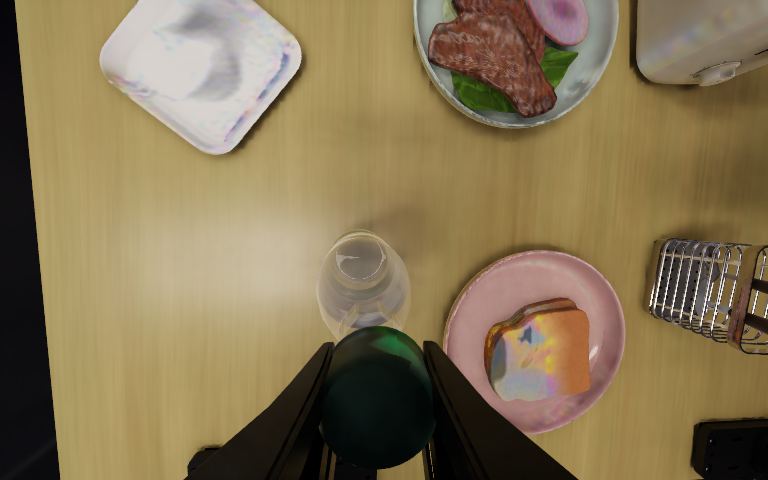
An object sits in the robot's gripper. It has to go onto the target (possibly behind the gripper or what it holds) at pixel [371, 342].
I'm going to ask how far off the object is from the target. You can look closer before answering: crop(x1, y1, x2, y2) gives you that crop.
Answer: crop(260, 280, 450, 470)
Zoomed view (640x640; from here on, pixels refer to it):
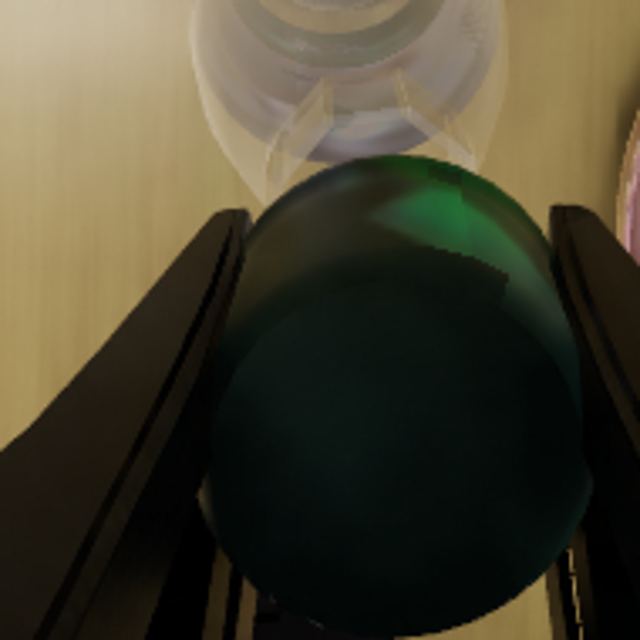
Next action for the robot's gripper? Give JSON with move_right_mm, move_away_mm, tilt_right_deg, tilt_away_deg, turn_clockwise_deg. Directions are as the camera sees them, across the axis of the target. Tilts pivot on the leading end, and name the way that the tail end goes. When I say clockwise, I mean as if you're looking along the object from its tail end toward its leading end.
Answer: {"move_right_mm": -0.1, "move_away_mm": 0.0, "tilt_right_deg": 4, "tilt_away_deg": 2, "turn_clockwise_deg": 0}
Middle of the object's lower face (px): (394, 327)
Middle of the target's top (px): (375, 209)
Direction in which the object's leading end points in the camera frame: [-0.04, -0.07, 1.00]
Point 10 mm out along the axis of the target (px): (381, 250)
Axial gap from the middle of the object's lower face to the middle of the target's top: 2.47 cm
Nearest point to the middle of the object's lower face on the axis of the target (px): (392, 327)
